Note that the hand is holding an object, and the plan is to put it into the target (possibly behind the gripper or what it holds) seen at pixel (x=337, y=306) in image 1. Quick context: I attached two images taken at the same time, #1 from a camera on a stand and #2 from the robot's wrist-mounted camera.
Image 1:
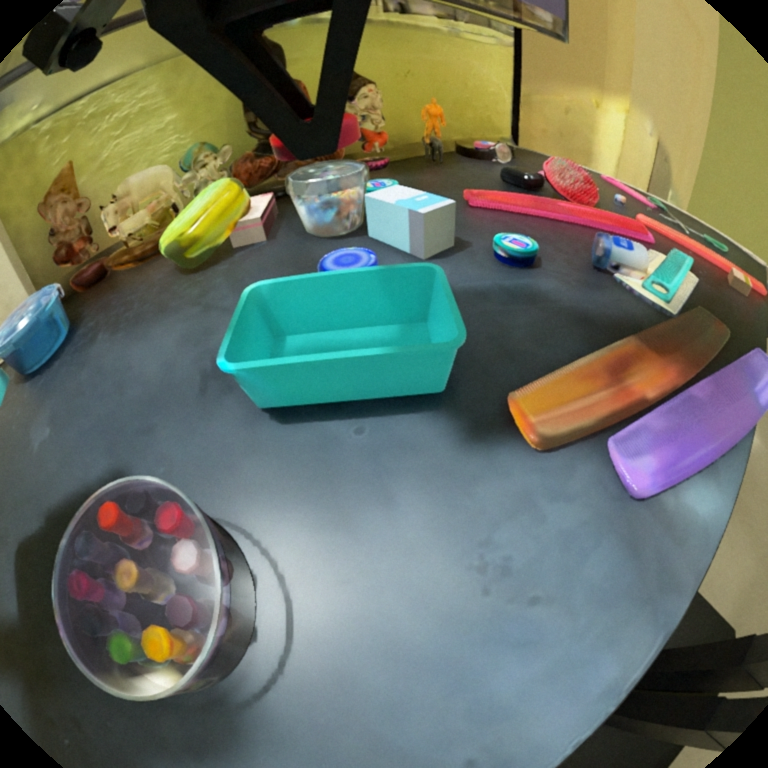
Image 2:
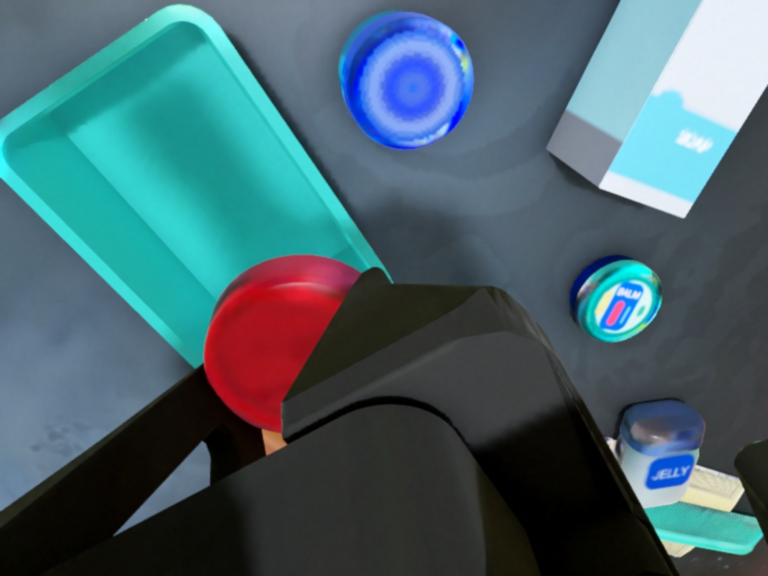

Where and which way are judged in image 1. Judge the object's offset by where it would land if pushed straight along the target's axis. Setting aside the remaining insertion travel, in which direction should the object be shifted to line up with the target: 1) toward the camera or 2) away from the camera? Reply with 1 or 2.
1
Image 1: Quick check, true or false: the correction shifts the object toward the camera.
True
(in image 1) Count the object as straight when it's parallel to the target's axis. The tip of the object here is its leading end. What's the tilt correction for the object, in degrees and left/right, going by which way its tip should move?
5° left
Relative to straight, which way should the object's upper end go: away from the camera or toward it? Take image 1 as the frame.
Its upper end should go away from the camera.
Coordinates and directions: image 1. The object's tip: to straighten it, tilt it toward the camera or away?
Toward, by 5°.
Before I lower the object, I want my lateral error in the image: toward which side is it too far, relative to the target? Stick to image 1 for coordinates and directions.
The right.
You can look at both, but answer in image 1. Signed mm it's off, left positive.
-3.4 mm
